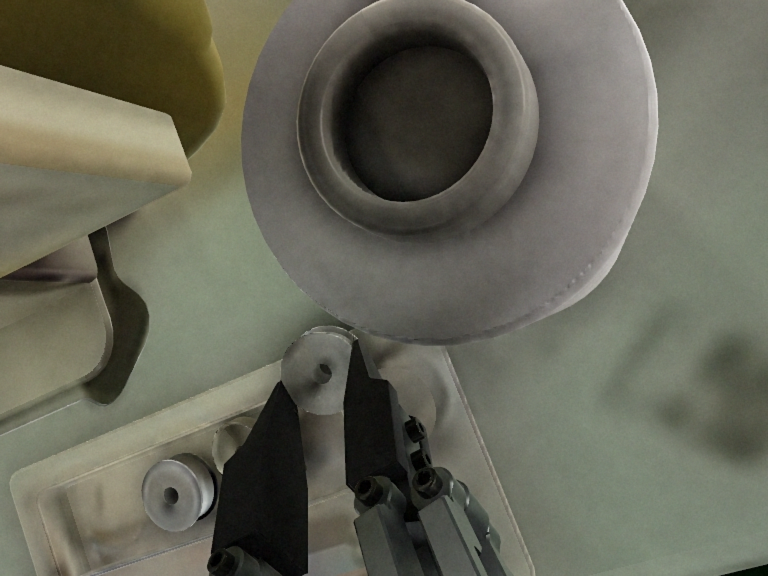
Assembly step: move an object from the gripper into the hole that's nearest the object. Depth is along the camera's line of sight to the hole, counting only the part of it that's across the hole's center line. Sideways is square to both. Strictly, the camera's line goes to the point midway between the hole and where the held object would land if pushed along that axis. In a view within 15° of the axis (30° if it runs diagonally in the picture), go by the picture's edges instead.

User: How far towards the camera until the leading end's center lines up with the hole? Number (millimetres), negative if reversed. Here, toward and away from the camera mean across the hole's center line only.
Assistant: 11.4

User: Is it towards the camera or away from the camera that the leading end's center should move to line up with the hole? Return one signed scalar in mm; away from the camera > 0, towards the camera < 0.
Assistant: -11.4

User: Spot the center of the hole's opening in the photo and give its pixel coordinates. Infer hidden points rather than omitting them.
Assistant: [393, 410]

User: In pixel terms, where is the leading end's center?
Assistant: [329, 364]

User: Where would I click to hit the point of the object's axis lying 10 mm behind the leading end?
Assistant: [321, 373]

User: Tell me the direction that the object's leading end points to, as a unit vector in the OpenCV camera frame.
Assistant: [0.14, -0.14, 0.98]

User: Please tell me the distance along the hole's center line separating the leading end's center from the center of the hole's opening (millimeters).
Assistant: 3.8 mm

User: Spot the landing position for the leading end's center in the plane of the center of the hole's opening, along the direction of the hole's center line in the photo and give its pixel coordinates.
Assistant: [334, 363]

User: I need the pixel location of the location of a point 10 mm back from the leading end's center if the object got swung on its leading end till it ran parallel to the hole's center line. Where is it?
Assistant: [316, 369]

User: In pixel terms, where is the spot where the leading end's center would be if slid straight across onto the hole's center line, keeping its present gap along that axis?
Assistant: [389, 413]
